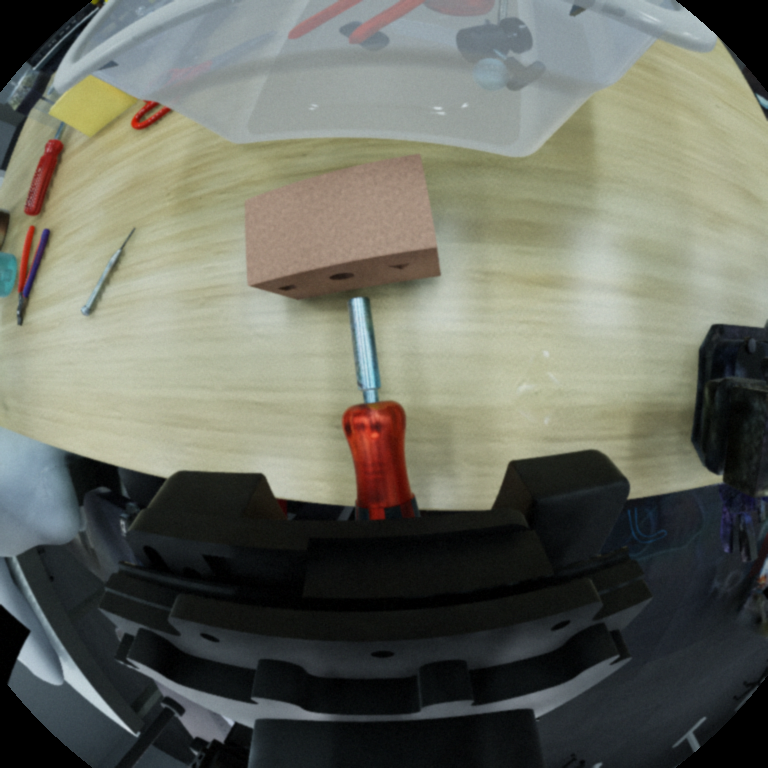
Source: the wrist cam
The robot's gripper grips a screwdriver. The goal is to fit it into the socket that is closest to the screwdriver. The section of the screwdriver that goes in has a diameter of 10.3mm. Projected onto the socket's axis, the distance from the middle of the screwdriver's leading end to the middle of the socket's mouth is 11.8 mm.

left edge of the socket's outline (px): (329, 278)
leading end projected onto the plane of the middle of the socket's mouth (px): (355, 274)
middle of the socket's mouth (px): (341, 276)
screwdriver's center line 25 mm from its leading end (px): (365, 354)
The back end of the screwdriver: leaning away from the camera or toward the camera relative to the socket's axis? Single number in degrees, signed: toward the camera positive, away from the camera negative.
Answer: 6
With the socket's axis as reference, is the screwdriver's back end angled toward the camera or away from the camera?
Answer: toward
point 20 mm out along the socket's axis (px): (346, 319)
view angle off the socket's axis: 75°
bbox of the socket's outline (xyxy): [329, 273, 354, 279]
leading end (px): (358, 299)
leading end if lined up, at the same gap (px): (344, 301)
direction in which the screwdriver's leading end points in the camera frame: [-0.13, -0.99, 0.03]
